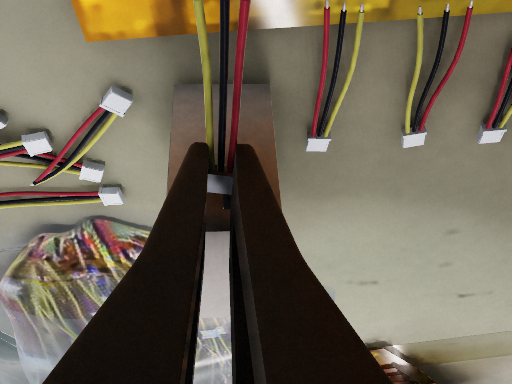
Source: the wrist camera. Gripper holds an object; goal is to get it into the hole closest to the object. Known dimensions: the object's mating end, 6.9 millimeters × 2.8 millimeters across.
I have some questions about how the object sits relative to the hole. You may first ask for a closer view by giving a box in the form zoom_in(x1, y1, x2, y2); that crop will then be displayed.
zoom_in(120, 60, 320, 260)
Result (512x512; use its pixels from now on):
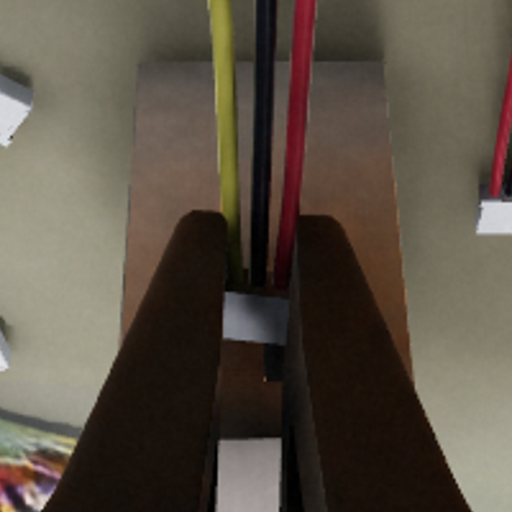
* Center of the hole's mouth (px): (313, 359)
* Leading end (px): (254, 331)
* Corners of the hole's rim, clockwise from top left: (262, 338), (363, 336), (366, 380), (263, 382)
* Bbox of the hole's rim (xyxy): [262, 336, 366, 382]
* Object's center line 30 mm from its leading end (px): (275, 46)
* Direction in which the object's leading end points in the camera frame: [-0.10, 0.60, 0.80]
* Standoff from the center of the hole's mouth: 5.9 mm
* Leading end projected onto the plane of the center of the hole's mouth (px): (255, 372)
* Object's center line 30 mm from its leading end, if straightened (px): (244, 46)
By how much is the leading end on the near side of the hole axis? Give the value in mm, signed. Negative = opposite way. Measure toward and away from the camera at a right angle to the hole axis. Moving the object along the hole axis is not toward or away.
1.4
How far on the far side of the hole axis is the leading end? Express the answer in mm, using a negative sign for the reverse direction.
-1.4
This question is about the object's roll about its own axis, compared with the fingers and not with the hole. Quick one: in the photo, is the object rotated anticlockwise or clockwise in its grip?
It's rotated clockwise in its grip.
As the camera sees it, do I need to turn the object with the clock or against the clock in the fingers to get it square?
against
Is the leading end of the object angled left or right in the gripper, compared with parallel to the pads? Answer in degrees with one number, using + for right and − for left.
0
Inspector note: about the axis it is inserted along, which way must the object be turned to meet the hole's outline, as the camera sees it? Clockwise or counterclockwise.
counterclockwise
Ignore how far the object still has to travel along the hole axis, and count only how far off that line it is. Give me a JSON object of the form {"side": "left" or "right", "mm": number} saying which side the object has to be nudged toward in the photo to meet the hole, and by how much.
{"side": "right", "mm": 5.0}
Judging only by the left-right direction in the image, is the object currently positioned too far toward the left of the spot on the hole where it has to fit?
Yes
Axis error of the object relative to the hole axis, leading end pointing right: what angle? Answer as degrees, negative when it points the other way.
-4
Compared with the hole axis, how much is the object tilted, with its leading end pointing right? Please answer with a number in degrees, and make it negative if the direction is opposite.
-4
